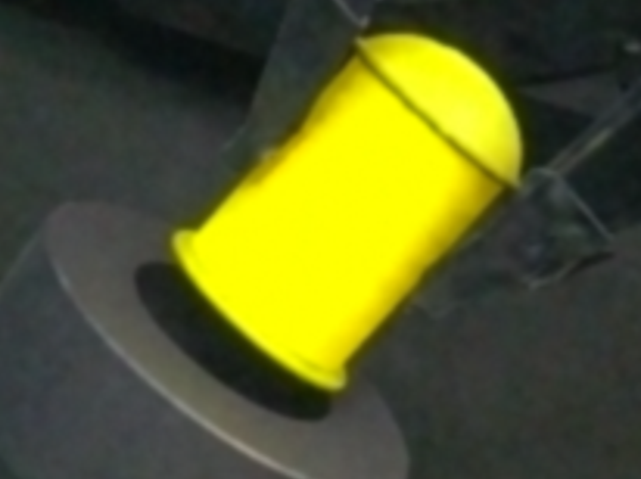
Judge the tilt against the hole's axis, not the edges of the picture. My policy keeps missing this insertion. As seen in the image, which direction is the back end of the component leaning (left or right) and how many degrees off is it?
Right, 5 degrees
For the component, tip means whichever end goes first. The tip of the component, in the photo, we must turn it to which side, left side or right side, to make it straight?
right
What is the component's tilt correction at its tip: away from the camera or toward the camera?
The tip needs 6° away from the camera.
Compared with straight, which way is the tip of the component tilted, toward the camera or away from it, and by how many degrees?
Toward the camera, 6°
